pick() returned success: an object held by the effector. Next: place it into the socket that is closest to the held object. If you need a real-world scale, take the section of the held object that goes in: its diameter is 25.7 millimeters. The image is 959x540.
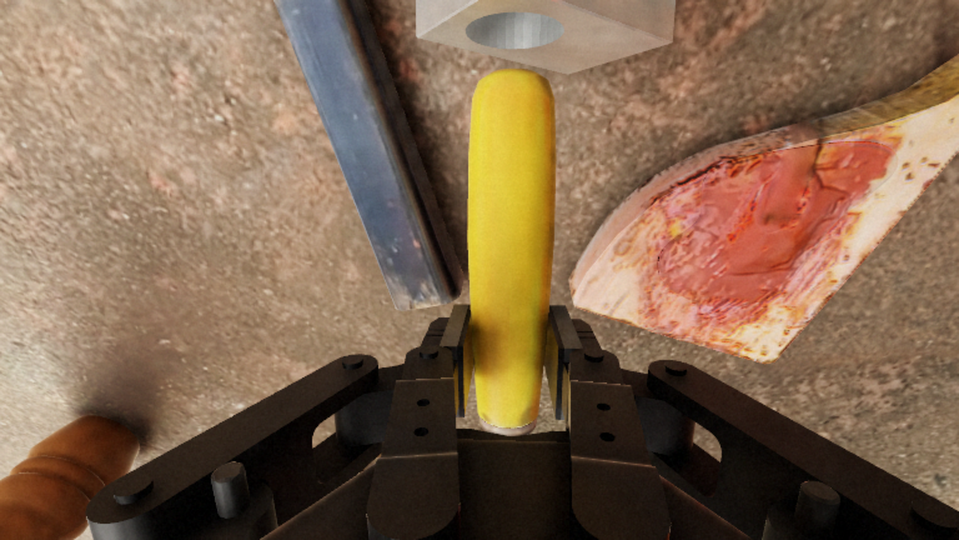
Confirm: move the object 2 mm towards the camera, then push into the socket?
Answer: No. Swing the object's back end 3° towards the camera, pivoting on its leading end. Then make that move, and guide it straight in.

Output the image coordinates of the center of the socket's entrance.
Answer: (514, 32)

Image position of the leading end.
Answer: (513, 72)

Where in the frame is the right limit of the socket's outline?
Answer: (563, 31)

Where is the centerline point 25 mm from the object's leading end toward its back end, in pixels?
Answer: (512, 158)

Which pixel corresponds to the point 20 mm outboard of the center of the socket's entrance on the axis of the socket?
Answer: (512, 104)

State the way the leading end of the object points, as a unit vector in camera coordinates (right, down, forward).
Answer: [0.00, -0.98, -0.21]

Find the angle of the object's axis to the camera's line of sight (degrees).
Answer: 78

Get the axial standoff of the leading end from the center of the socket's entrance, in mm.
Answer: 10

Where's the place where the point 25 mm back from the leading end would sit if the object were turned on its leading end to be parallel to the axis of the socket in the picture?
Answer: (511, 158)

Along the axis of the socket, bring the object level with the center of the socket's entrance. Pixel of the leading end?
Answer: (514, 35)

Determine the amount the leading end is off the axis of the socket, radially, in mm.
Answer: 2
